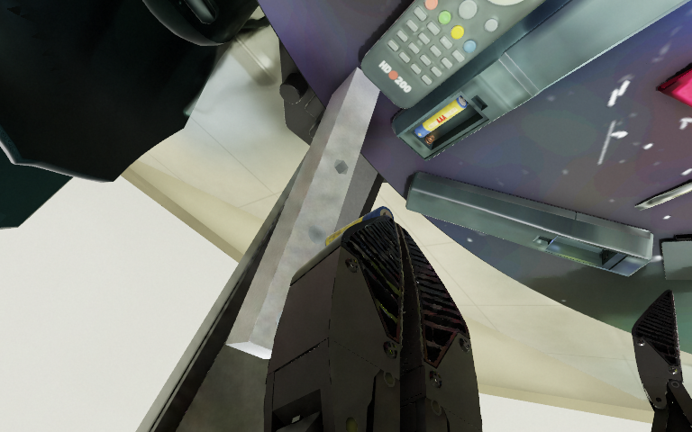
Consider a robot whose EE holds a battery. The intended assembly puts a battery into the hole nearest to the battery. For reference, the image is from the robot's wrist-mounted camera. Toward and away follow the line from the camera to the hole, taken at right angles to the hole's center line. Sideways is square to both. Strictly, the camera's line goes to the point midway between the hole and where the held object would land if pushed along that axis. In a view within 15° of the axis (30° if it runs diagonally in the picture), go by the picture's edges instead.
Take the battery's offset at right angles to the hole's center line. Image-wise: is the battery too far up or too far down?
Too far down
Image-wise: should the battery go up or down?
Up
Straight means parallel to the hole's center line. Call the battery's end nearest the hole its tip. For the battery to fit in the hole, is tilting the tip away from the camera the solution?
Yes
